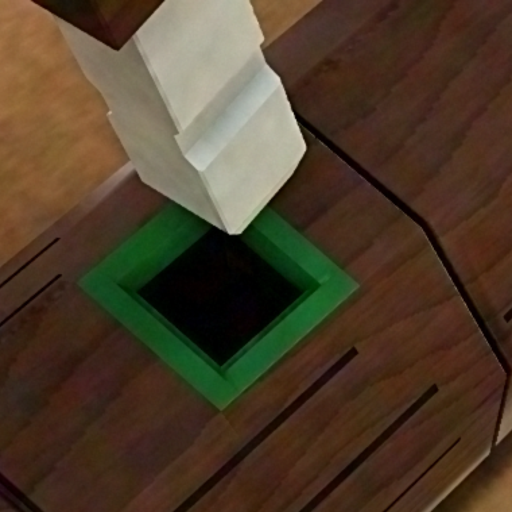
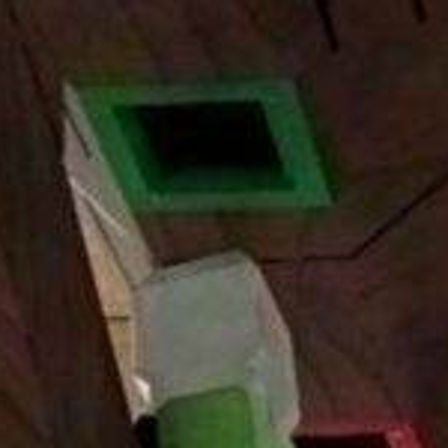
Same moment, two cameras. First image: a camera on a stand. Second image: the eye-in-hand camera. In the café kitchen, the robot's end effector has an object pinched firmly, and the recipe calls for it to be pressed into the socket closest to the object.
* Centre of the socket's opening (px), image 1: (219, 284)
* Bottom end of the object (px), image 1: (233, 185)
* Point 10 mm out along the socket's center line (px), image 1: (215, 233)
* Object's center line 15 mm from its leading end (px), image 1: (188, 87)
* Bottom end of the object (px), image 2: (209, 286)
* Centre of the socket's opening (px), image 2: (206, 148)
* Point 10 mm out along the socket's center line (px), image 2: (193, 235)
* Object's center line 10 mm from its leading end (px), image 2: (215, 369)
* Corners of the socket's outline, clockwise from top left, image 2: (117, 108), (262, 103), (291, 186), (153, 190)
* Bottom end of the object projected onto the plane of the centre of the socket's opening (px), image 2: (224, 170)
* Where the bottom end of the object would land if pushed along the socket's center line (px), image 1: (238, 256)

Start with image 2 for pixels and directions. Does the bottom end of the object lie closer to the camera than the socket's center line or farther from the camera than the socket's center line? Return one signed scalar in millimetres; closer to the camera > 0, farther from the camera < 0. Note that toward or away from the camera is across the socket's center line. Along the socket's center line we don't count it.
-3.4

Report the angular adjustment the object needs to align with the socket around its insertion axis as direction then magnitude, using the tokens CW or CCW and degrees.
CW 4.7

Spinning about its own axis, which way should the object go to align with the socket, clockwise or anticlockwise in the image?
It should go clockwise.

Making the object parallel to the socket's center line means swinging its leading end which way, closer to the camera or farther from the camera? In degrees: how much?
11.2 deg closer

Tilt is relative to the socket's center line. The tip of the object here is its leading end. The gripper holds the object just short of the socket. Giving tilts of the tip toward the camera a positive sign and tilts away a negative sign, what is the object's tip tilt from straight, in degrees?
-11.2°

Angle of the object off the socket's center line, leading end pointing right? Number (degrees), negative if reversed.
-9.1
